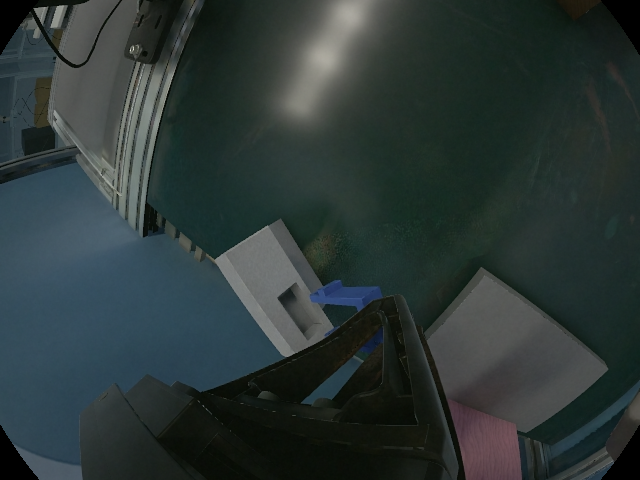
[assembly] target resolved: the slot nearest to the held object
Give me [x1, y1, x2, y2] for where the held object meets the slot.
[240, 240, 380, 380]
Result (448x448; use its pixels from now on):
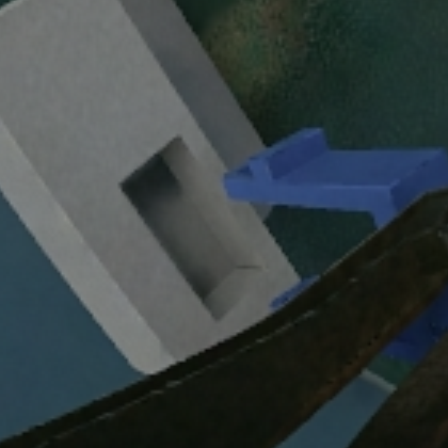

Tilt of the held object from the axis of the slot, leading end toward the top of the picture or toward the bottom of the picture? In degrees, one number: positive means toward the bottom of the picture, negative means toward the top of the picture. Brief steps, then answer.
Leading end at [269, 238]
20 mm back along its center line: [340, 248]
If it were straight, that would be at [340, 239]
The difference has a component of 8.7 px toward the bottom of the picture
At about 6.04 px/mm, that's 8.7 / 6.04 = 1.4 mm
Its rear end leans asin(1.4 / 20) = 4° that way, so its leading end points toward the top of the picture
Answer: -4

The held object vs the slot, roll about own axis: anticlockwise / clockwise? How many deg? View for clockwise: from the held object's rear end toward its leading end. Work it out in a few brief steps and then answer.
Across its leading end, its midline runs from [242, 164] to [294, 307]
Matched to the slot, that would run from [228, 173] to [306, 297]
So it's rolled about 13° clockwise
Answer: clockwise, 13°

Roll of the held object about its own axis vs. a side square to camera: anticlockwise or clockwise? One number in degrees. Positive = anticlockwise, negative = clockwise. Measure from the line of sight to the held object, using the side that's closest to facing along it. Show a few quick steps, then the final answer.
Across its leading end, its midline runs from [242, 164] to [294, 307]
Square to the camera, that would run from [281, 158] to [256, 318]
So it's rolled about 34° anticlockwise
Answer: +34

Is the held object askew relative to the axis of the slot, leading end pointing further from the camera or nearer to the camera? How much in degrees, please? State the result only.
0°

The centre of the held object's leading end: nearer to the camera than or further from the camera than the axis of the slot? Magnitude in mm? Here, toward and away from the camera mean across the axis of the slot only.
further, 10.9 mm

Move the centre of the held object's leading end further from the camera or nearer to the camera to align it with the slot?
nearer

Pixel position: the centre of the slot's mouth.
[197, 230]

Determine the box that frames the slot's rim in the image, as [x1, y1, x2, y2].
[117, 133, 270, 323]

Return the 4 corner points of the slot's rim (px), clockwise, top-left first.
[117, 184], [179, 133], [270, 269], [217, 323]

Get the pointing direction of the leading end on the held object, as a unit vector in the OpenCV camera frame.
[-0.57, 0.15, 0.81]

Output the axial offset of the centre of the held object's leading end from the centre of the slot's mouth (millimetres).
7.1 mm

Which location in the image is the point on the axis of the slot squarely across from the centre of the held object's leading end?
[218, 230]

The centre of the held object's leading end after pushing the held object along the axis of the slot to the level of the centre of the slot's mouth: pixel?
[246, 237]
